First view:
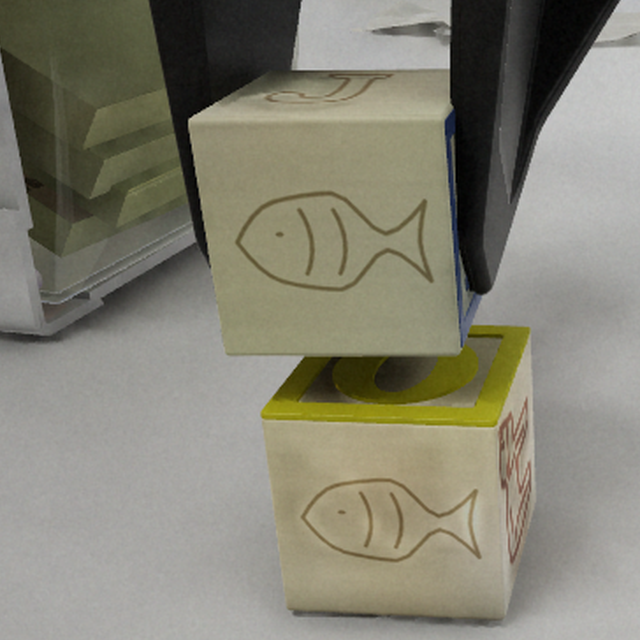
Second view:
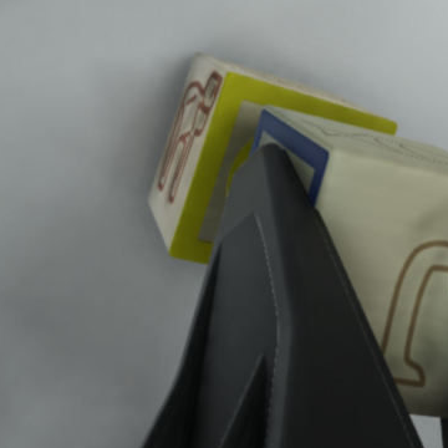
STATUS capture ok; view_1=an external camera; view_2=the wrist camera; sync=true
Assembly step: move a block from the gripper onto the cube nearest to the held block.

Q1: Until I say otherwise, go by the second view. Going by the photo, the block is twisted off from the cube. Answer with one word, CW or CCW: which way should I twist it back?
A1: CW
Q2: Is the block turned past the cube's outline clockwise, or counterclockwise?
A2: counterclockwise
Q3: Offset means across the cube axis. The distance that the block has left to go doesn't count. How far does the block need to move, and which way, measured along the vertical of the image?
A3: 3.2 mm toward the top
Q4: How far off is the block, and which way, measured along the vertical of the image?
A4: 3.2 mm toward the bottom
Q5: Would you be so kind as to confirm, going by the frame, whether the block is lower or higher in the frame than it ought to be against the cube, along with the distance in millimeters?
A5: Lower, 3.2 mm
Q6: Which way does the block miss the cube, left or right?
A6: right
